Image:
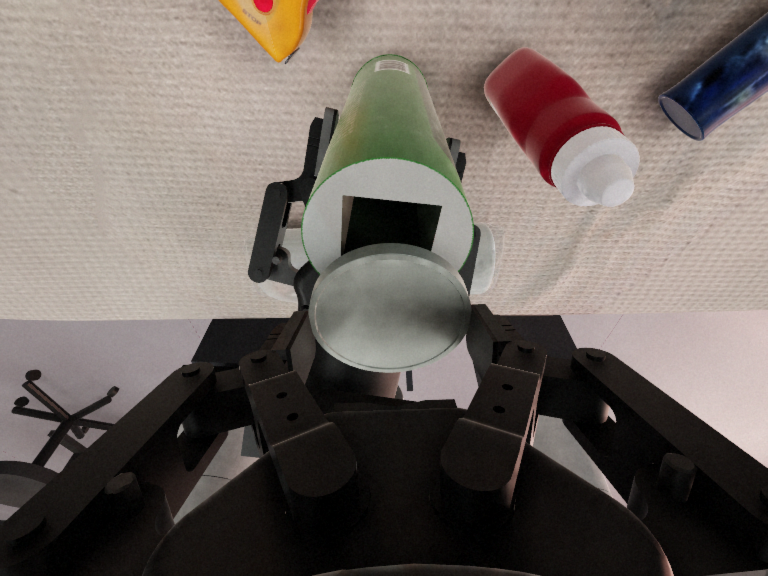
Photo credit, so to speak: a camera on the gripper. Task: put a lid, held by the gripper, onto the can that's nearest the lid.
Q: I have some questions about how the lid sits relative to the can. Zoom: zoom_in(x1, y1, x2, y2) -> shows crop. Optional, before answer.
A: zoom_in(220, 80, 550, 410)
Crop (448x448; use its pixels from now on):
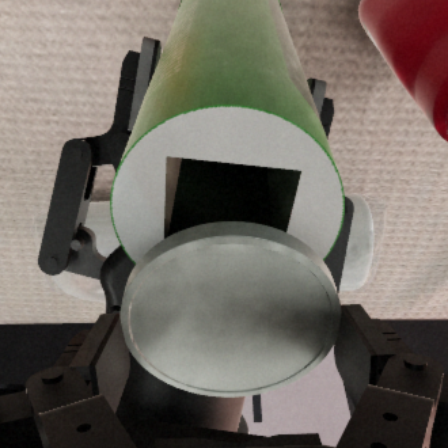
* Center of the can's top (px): [226, 220]
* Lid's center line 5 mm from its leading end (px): [230, 322]
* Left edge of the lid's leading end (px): [124, 312]
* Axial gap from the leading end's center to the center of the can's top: 3 mm
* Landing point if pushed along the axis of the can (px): [230, 305]
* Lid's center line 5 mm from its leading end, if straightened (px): [230, 322]
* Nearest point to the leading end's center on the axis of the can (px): [226, 226]
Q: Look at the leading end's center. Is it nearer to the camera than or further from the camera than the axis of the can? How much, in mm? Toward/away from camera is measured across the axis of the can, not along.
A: 34 mm further
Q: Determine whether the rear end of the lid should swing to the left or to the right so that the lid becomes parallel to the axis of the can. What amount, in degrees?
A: 0.6° left
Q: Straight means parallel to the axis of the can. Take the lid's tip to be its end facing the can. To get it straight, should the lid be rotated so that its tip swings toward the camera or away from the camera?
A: Toward the camera
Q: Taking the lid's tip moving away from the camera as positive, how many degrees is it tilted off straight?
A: 3.5°
